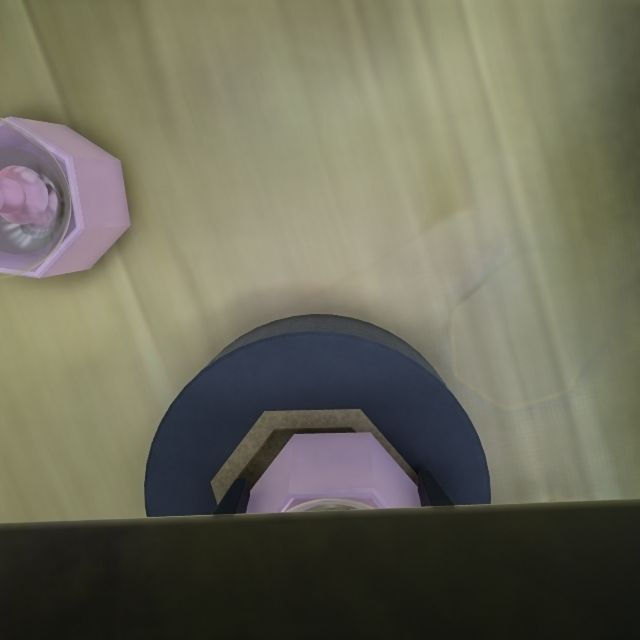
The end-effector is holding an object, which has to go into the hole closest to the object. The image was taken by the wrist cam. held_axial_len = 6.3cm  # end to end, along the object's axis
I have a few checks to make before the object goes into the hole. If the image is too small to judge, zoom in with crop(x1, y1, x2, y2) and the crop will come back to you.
crop(240, 270, 610, 640)
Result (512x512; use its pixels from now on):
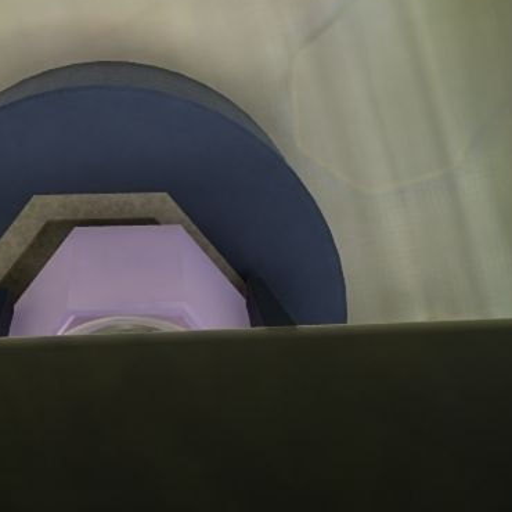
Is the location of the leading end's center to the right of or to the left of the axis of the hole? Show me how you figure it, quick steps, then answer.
Leading end at x=130, y=326, hole at x=104, y=322
Gap along the axis ≈ 1.0 mm
Pushed straight in, it lands at x=130, y=323
Its miss has a component of 25.9 px to the right
Scale that way ≈ 4.6 px/mm
Offset = 25.9 / 4.6 = 5.6 mm
=> right
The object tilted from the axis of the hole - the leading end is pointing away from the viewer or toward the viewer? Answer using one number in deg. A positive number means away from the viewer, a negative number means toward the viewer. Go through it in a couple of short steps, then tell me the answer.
If it were straight, the object would be seen about 29° from end-on
It's seen about 28° from end-on
Its rear end leans 29 - 28 = 1° toward the viewer, so its leading end points away from the viewer
=> 1
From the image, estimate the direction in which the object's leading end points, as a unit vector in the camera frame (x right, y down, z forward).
[0.02, -0.14, 0.99]
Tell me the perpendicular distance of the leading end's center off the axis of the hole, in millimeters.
5.6 mm
